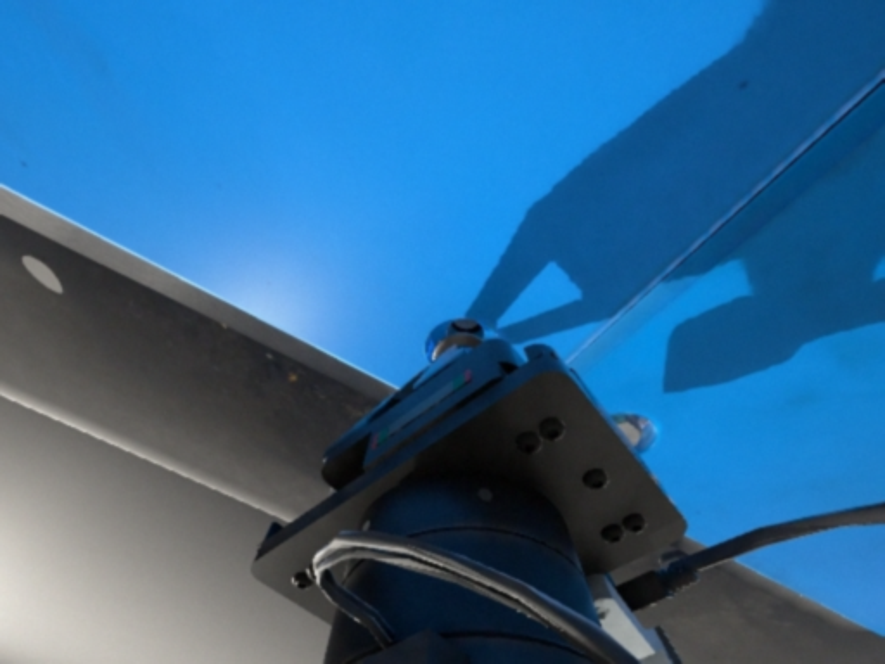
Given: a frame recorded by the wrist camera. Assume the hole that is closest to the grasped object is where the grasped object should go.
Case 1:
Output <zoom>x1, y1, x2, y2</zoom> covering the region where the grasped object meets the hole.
<zoom>360, 270, 540, 450</zoom>
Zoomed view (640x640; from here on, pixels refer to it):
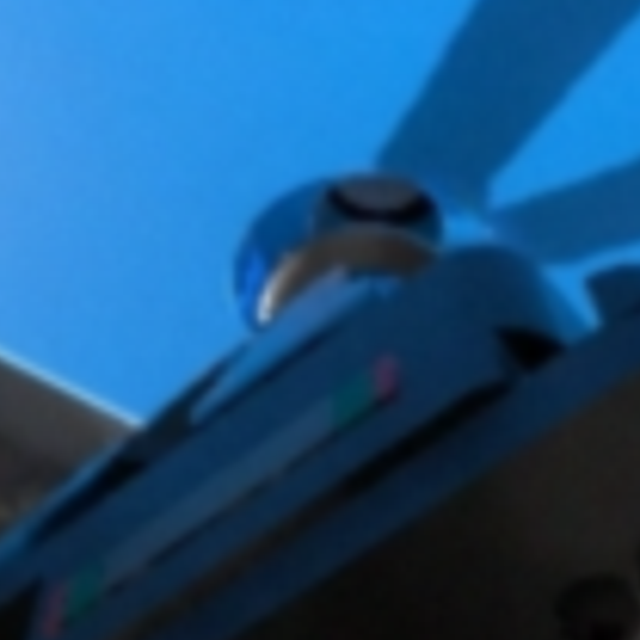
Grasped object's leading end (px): [366, 312]
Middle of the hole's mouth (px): [369, 289]
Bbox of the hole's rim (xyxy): [234, 175, 505, 391]
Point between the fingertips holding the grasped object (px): [330, 342]
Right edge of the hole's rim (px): [505, 307]
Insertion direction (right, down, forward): [0.12, -0.57, 0.81]
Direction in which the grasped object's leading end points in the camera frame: [0.09, -0.50, 0.86]
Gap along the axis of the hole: 6 mm
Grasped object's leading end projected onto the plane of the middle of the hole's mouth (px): [370, 287]
